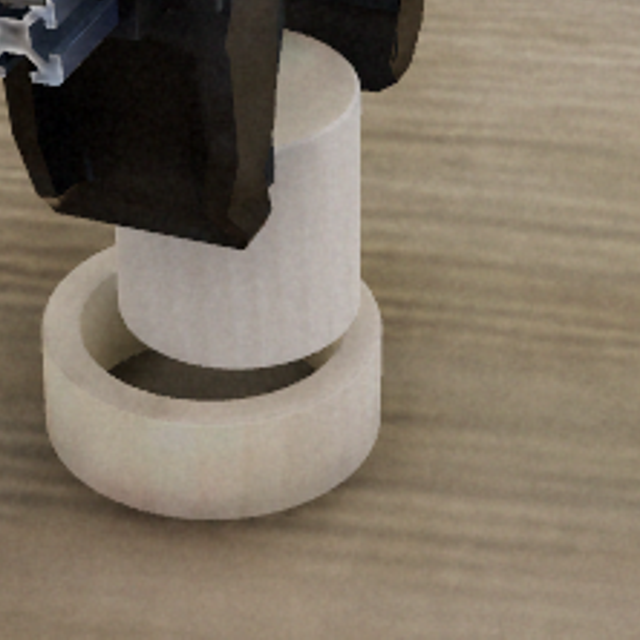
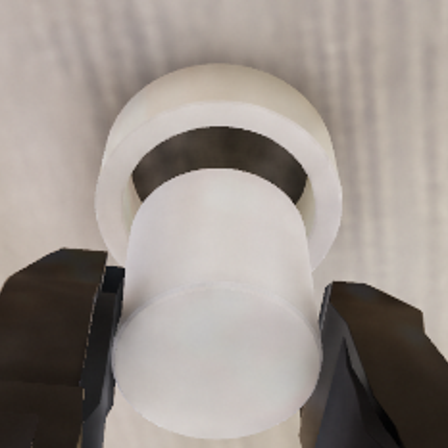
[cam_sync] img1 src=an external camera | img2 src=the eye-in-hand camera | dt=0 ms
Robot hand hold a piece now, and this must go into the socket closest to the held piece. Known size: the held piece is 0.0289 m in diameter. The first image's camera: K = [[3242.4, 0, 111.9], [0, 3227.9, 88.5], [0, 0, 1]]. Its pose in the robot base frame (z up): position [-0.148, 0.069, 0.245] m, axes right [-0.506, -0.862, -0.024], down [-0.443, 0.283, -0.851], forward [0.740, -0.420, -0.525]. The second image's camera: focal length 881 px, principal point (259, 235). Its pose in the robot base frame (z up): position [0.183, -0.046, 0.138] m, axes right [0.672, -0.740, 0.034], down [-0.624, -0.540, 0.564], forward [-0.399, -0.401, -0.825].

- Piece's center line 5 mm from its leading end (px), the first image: (238, 264)
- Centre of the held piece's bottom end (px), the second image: (218, 244)
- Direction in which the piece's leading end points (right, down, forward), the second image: [-0.03, -0.55, 0.83]
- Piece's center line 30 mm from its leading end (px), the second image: (217, 367)
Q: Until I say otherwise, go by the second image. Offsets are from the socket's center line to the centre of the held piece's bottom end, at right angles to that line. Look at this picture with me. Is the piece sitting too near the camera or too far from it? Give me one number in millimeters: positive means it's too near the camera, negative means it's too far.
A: -4 mm
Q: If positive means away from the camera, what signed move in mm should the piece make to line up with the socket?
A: -4 mm
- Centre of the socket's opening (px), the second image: (219, 213)
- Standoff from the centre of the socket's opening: 4 mm
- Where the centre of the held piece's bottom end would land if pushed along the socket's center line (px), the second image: (218, 231)
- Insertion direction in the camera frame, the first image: [0.02, 0.85, 0.53]
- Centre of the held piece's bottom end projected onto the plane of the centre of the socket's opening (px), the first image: (239, 324)
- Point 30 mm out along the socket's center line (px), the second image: (218, 331)
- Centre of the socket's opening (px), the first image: (211, 318)
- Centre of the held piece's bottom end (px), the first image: (239, 298)
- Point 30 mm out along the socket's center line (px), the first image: (209, 108)
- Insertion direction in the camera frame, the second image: [-0.03, -0.56, 0.82]
